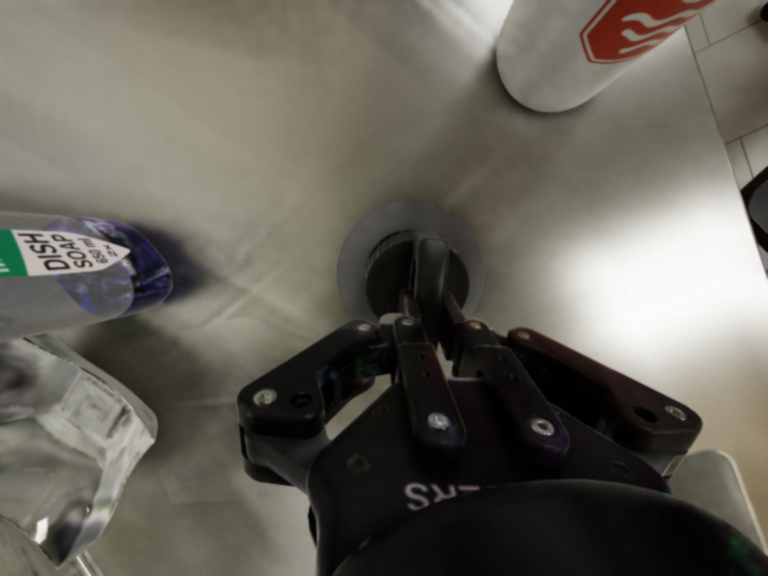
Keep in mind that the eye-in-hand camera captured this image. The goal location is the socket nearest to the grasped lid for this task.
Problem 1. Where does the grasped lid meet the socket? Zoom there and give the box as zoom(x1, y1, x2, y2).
zoom(320, 160, 500, 340)
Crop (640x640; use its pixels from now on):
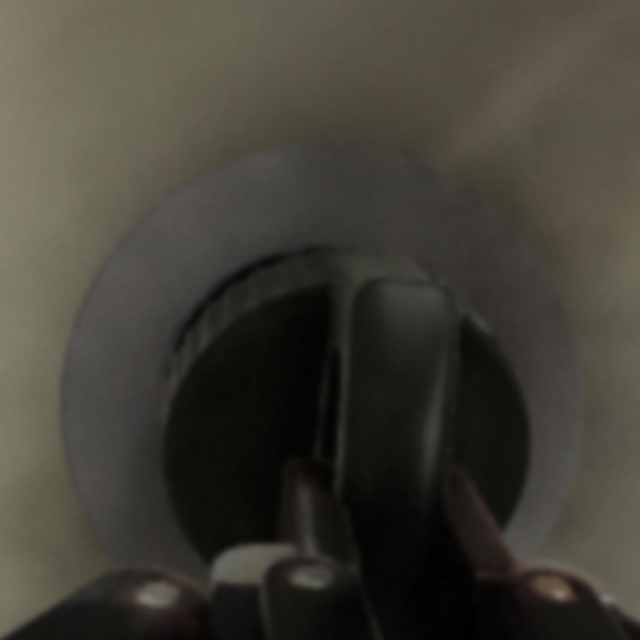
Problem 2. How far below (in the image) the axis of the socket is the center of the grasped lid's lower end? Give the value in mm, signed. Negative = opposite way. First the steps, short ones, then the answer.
Leading end at (333, 419), socket at (317, 414)
Gap along the axis ≈ 13.0 mm
Pushed straight in, it lands at (332, 412)
Its miss has a component of 2.1 px up in the image
Scale that way ≈ 4.66 px/mm
Offset = 2.1 / 4.66 = 0.5 mm
Answer: -0.5
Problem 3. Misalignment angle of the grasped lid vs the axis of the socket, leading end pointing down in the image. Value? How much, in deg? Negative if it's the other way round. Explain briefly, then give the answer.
Leading end at (333, 419)
50 mm back along its center line: (369, 537)
If it were straight, that would be at (342, 457)
The difference has a component of 81.2 px down in the image
At about 6.28 px/mm, that's 81.2 / 6.28 = 12.9 mm
Its back end leans asin(12.9 / 50) = 15° that way, so its leading end points up in the image
Answer: -15
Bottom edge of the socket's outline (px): (315, 574)
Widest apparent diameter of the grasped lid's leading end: 345 px
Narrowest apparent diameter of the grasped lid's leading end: 316 px
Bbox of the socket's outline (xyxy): [155, 248, 484, 572]
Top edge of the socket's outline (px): (319, 245)
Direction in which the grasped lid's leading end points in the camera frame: [-0.02, -0.40, 0.91]
